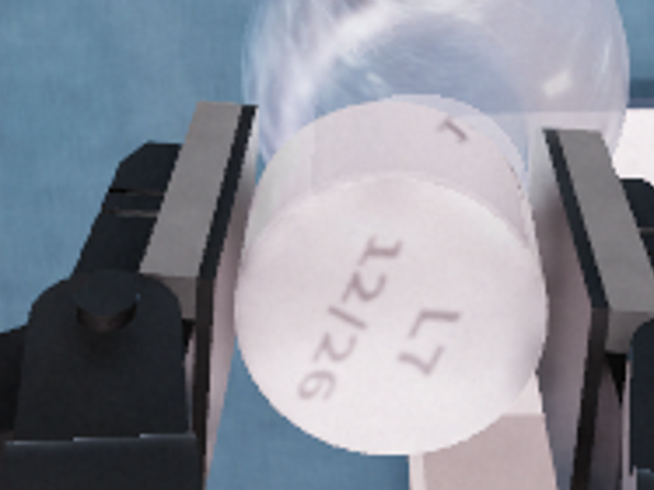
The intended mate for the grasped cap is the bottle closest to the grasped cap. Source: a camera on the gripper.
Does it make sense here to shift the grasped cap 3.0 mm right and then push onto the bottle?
No. Swing the grasped cap's rear end 4° left, pivoting on its leading end. Then make that move, and guide it straight on.
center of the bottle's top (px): (421, 193)
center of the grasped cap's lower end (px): (389, 233)
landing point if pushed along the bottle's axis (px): (397, 186)
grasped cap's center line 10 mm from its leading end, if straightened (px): (382, 283)
